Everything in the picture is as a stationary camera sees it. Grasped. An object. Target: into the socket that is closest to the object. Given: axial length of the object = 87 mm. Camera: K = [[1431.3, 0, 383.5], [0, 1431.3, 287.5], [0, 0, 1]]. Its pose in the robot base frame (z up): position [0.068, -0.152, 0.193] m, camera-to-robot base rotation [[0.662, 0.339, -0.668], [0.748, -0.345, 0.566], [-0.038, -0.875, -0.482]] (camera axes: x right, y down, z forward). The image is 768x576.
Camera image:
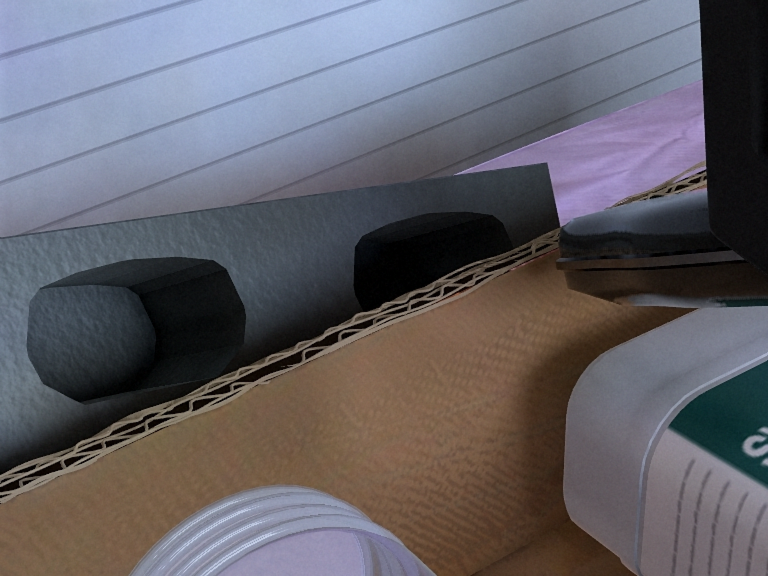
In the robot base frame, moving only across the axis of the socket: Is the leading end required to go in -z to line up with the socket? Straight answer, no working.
No
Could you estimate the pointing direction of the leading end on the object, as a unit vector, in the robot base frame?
[-0.90, 0.03, -0.43]
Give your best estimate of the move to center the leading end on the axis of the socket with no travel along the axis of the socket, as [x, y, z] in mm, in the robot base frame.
[-1.7, 1.0, 3.0]
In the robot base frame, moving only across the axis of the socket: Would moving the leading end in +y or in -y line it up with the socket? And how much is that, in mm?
1.0 mm +y
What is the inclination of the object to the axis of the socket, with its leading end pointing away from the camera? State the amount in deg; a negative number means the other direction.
1
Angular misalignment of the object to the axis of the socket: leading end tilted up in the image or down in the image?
Up
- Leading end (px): x=565, y=260
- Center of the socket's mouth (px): x=438, y=269
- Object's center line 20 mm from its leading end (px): x=646, y=252
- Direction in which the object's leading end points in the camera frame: [-0.56, 0.06, 0.83]
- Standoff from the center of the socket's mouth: 37.2 mm
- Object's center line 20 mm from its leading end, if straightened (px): x=646, y=243
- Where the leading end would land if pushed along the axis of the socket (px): x=441, y=288
